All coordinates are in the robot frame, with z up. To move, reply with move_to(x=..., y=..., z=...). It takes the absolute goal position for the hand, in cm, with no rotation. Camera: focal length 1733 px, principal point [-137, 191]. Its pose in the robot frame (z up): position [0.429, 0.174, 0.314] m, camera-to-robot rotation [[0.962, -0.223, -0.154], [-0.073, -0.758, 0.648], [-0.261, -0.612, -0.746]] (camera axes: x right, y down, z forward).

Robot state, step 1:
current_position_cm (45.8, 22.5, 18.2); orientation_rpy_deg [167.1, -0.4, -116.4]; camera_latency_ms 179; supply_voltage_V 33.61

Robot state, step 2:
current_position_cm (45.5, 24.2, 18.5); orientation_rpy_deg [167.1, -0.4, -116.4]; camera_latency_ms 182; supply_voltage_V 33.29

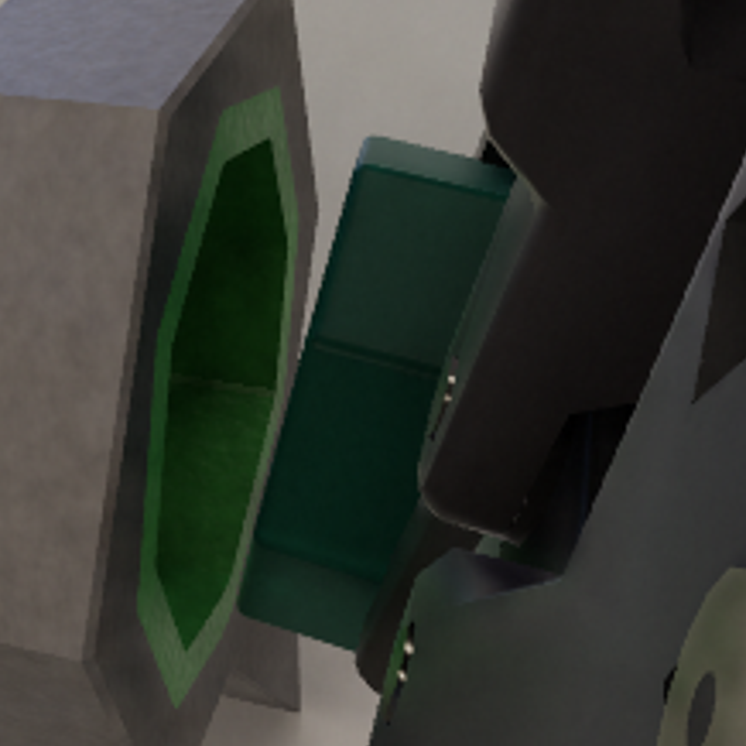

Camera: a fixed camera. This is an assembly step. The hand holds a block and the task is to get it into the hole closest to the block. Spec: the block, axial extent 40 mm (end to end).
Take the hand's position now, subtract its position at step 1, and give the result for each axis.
(-0.3, 1.7, 0.3)
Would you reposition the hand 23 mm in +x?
move_to(x=47.8, y=24.2, z=18.5)
